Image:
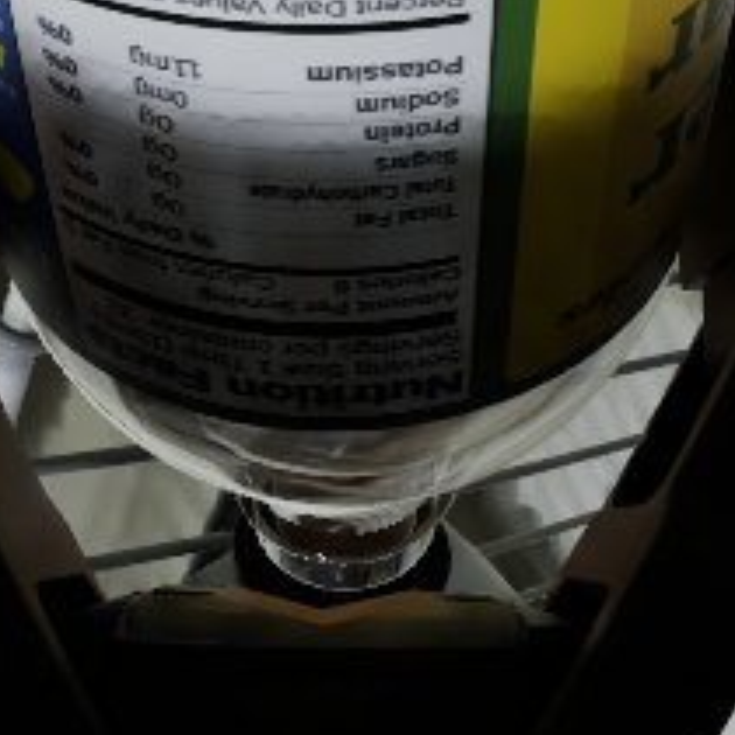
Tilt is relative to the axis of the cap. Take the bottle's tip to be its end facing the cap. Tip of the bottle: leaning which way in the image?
Right
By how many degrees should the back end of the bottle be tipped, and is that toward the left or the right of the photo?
5.9°, toward the right.
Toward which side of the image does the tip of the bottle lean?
Right
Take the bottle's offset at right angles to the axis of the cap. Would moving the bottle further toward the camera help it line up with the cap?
Yes
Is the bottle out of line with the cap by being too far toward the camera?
No
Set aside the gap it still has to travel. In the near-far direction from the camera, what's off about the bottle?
It's too far from the camera.
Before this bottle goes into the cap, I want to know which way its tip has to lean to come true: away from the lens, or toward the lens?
Toward the lens
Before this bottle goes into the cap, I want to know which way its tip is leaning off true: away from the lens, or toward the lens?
Away from the lens
